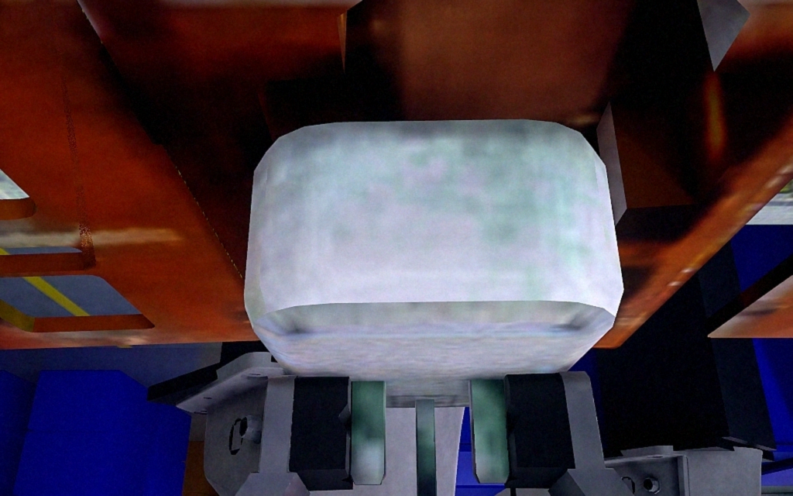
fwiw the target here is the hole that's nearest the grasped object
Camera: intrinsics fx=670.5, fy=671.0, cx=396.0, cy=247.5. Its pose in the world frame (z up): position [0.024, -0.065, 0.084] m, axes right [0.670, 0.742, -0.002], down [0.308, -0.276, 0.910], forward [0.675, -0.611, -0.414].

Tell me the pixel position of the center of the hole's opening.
(508, 153)
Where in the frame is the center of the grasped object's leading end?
(423, 221)
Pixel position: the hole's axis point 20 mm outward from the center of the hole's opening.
(515, 244)
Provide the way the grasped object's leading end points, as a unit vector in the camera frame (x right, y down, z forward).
[-0.01, -0.92, 0.39]
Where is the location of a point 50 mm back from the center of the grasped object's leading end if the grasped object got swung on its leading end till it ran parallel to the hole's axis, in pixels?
(428, 487)
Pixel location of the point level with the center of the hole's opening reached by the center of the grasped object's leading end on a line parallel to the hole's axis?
(422, 168)
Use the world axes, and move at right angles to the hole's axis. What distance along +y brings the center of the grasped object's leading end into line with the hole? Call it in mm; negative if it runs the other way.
16.5
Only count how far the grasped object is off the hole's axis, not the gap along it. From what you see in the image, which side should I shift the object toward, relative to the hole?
The right
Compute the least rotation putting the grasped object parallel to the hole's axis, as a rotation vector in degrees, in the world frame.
[-1, -2, 0]
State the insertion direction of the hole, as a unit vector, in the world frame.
[0.00, 0.00, -1.00]
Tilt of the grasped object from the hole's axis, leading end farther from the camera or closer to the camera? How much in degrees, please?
Closer, 1.8°
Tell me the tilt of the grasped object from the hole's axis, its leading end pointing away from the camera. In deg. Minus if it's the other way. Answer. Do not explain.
-1.8
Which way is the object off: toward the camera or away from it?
Away from the camera, 4.0 mm.
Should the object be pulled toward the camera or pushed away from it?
pulled
